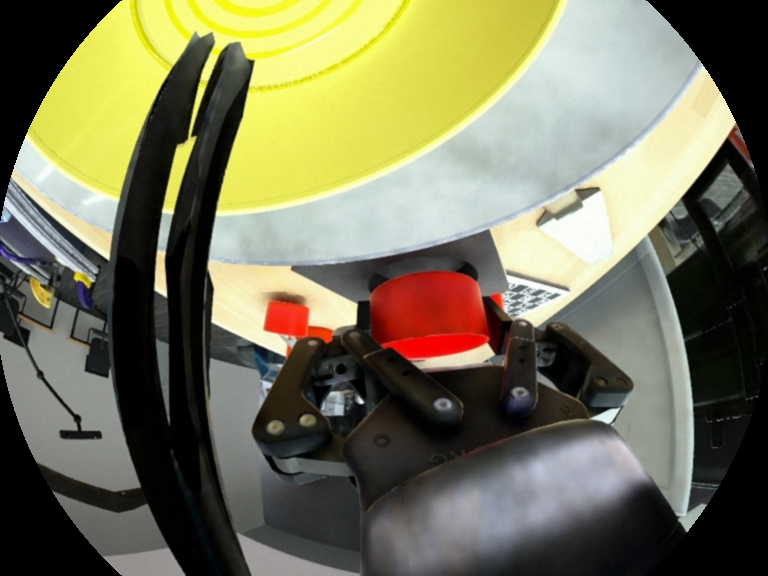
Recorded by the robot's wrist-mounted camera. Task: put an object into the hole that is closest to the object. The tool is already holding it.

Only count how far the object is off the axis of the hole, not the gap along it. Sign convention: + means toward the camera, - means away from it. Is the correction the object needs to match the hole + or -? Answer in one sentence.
The correction is -.

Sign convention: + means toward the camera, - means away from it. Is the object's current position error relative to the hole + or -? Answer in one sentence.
The error is +.
